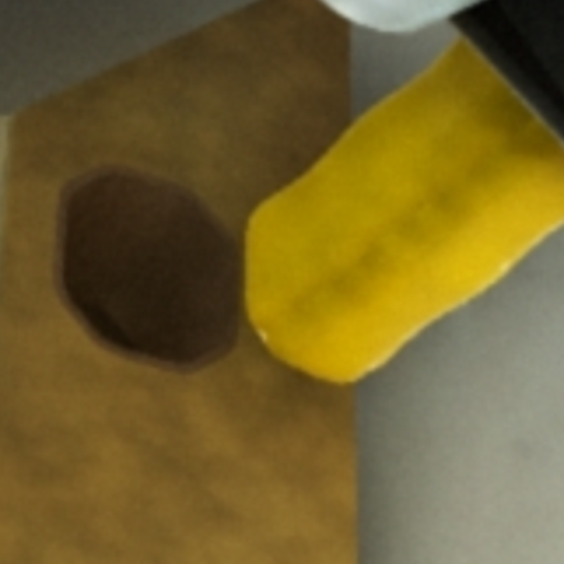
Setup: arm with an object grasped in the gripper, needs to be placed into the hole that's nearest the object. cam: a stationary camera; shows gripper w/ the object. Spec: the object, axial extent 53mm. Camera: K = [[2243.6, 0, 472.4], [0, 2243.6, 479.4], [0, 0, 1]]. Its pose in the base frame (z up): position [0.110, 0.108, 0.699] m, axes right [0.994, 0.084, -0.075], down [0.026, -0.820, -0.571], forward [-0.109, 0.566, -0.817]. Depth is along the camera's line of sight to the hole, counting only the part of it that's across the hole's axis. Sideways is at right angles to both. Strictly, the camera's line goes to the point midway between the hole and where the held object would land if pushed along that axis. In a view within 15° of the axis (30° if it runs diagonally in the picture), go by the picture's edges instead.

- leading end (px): (295, 306)
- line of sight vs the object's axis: 50 degrees
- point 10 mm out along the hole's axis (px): (216, 180)
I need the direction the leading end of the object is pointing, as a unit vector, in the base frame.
[-0.70, -0.05, -0.71]
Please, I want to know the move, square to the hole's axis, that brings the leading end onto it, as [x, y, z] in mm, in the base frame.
[-7.5, 0.8, 5.4]
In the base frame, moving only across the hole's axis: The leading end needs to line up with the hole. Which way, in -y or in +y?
+y
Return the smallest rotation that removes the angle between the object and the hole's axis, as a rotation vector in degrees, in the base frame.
[2, -9, -1]
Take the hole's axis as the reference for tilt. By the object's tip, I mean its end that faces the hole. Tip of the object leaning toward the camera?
Yes
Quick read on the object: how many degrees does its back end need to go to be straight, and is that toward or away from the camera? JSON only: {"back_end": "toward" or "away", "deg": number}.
{"back_end": "toward", "deg": 5}
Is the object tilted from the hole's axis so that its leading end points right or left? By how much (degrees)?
left, 7 degrees
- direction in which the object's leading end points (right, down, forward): [-0.65, 0.43, 0.63]
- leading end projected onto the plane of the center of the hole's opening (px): (273, 330)
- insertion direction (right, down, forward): [-0.52, 0.46, 0.72]
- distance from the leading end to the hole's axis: 9.3 mm
